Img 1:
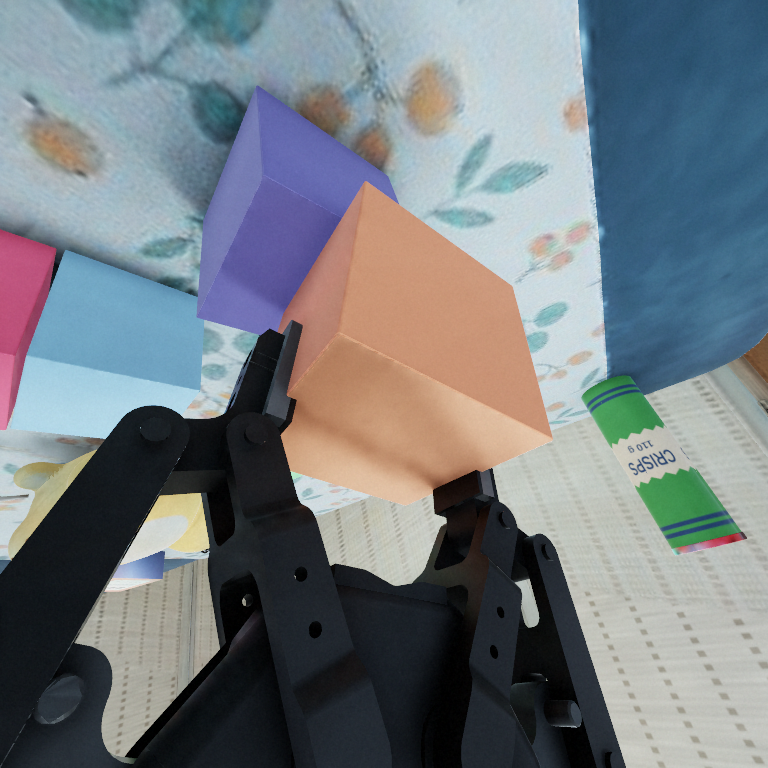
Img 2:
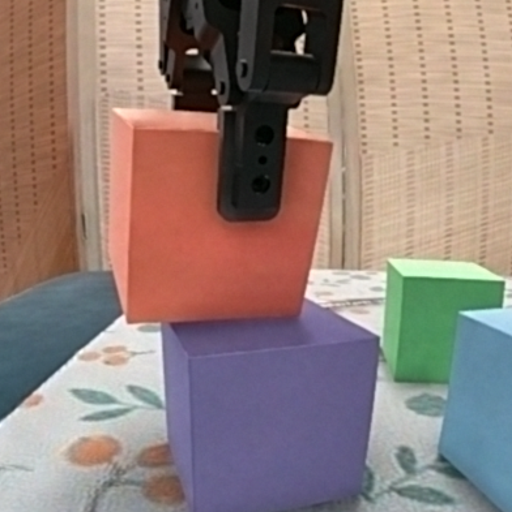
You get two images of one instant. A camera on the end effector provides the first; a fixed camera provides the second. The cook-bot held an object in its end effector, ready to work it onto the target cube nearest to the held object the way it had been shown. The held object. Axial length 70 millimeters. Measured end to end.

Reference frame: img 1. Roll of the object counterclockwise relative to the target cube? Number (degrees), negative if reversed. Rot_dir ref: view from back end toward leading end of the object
4
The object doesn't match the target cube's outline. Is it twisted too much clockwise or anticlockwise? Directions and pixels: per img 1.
anticlockwise
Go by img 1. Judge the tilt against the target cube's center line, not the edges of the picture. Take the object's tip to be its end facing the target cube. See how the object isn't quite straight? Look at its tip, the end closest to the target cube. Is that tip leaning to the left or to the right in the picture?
Right
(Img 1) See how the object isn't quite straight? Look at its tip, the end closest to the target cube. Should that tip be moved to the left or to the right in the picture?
Left
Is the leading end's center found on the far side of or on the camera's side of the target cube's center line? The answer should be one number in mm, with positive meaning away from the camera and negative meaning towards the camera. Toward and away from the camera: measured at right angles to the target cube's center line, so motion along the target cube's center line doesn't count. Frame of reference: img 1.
3.6
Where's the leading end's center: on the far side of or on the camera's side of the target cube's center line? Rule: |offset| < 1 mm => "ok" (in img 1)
far side
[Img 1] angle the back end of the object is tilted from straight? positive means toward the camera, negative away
+8°
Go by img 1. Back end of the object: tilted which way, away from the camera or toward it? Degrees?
Toward the camera, 8°
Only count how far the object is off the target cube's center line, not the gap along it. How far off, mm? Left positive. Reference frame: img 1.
-33.0 mm
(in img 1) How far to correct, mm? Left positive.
33.0 mm
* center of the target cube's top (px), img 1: [309, 290]
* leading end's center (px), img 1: [391, 300]
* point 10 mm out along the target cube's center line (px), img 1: [312, 307]
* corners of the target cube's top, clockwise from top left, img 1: [264, 173], [423, 262], [336, 357], [195, 318]
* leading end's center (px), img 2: [195, 280]
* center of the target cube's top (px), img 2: [258, 319]
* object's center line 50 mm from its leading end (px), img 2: [206, 168]
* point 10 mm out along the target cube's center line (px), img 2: [258, 295]
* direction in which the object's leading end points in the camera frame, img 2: [-0.07, 0.86, 0.51]
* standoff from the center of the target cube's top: 12.5 mm
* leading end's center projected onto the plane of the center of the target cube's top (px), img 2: [196, 308]
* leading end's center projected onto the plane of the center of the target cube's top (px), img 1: [385, 280]
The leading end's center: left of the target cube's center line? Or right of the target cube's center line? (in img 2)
left
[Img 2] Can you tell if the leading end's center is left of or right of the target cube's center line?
left
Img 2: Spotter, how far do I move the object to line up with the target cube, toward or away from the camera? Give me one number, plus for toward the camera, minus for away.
+20.6 mm
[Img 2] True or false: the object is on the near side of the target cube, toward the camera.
False
